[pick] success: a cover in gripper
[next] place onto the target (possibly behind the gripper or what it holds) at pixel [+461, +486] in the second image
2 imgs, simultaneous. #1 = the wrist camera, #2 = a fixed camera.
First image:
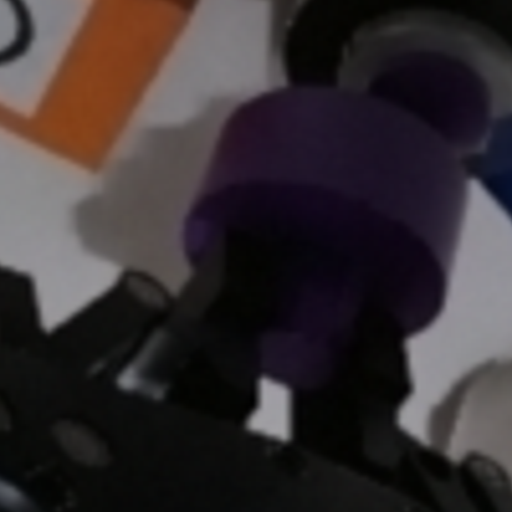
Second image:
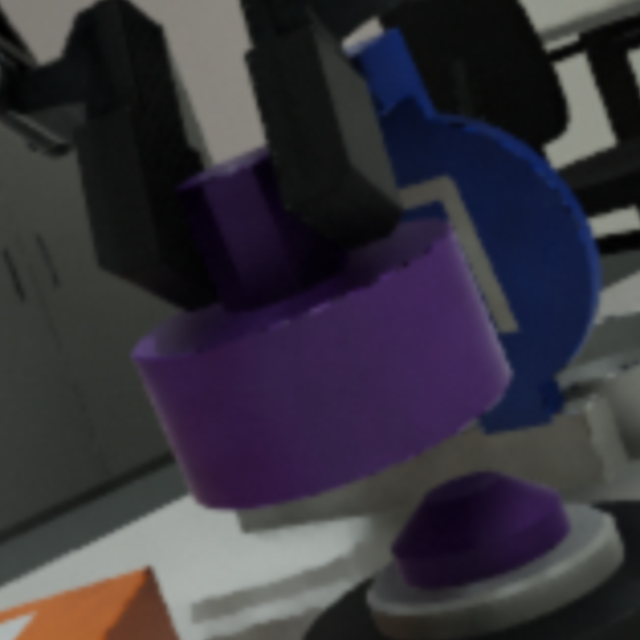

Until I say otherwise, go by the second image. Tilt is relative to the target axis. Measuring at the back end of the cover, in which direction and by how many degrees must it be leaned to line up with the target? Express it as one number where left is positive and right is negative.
-2°
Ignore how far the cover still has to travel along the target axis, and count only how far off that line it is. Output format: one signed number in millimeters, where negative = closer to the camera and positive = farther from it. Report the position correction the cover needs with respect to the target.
2.9
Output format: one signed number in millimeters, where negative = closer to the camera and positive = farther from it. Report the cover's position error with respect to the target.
-2.9
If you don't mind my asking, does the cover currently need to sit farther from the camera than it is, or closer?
farther
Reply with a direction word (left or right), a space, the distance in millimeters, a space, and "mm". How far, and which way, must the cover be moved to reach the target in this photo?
right 9.7 mm
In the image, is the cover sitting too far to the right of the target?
No
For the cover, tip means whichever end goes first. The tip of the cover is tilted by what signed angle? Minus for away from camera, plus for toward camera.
-3°
